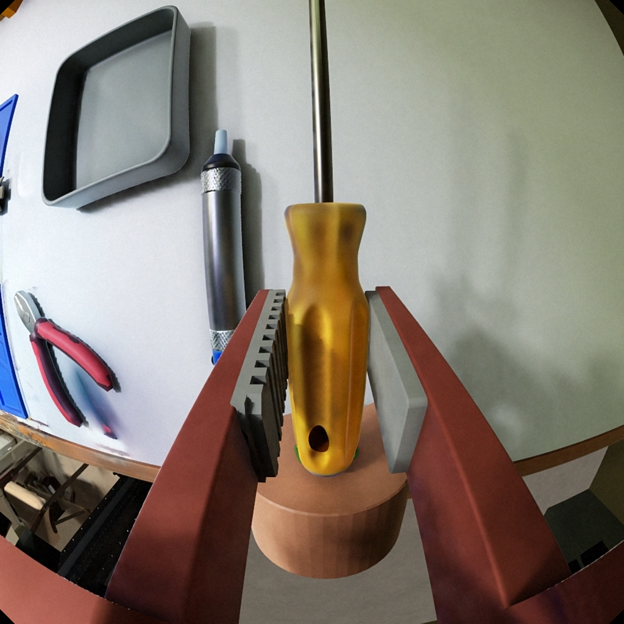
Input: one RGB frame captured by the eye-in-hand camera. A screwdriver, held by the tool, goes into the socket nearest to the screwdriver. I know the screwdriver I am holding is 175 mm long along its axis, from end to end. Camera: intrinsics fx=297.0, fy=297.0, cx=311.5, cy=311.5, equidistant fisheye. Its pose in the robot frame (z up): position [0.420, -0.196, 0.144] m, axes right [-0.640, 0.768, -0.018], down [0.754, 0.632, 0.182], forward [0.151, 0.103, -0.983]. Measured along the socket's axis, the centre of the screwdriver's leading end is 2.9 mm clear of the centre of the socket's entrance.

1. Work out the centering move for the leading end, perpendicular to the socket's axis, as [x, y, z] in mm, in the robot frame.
[-0.2, 0.2, -12.2]
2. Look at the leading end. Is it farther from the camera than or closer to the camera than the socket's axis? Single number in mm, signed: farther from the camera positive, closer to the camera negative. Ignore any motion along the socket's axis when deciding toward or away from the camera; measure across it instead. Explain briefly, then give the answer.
Leading end at [326, 464], socket at [326, 449]
Gap along the axis ≈ 2.9 mm
Pushed straight in, it lands at [326, 471]
Its miss has a component of 21.5 px closer to the camera
Scale that way ≈ 1.76 px/mm
Offset = 21.5 / 1.76 = 12.2 mm
Answer: -12.2
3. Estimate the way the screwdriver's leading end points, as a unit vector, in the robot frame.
[0.75, 0.65, -0.13]
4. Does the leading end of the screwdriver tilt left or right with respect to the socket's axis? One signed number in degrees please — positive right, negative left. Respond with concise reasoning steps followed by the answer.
Leading end at [326, 464]
50 mm back along its center line: [326, 318]
If it were straight, that would be at [325, 312]
The difference has a component of 1.0 px right
At about 3.97 px/mm, that's 1.0 / 3.97 = 0.3 mm
Its tail end leans asin(0.3 / 50) = 0° that way
Answer: 0
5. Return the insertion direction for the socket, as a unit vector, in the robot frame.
[0.75, 0.66, 0.00]
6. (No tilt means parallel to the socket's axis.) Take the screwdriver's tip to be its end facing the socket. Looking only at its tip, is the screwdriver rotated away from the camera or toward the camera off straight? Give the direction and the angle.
Away from the camera, 7°
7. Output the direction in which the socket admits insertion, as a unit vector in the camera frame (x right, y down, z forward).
[0.03, 0.98, 0.18]
